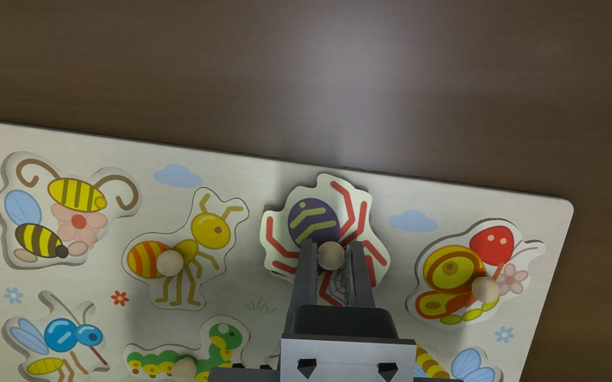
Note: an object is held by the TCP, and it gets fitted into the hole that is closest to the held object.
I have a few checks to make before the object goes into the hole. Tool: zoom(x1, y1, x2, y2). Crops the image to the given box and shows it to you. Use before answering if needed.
zoom(190, 100, 470, 380)
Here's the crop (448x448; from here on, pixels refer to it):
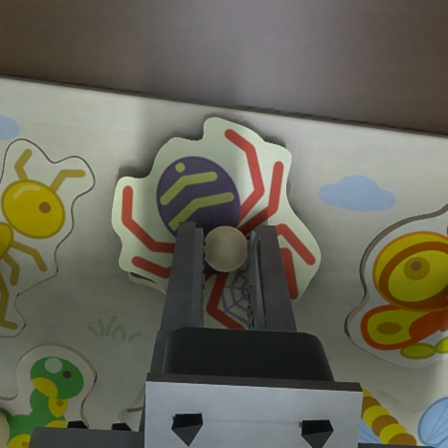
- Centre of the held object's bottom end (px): (218, 229)
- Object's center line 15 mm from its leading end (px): (220, 236)
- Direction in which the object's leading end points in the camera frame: [0.01, 0.01, 1.00]
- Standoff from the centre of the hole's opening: 12.2 mm
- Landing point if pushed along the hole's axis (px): (217, 214)
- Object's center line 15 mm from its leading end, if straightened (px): (219, 251)
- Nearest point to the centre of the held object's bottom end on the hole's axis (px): (221, 266)
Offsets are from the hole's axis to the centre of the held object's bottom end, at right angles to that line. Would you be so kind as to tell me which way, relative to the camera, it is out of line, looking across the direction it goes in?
Toward the camera
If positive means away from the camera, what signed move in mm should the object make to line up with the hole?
+11.7 mm
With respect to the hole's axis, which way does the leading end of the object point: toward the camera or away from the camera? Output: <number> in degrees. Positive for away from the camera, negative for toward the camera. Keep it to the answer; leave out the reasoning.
15.5
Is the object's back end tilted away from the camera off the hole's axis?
No
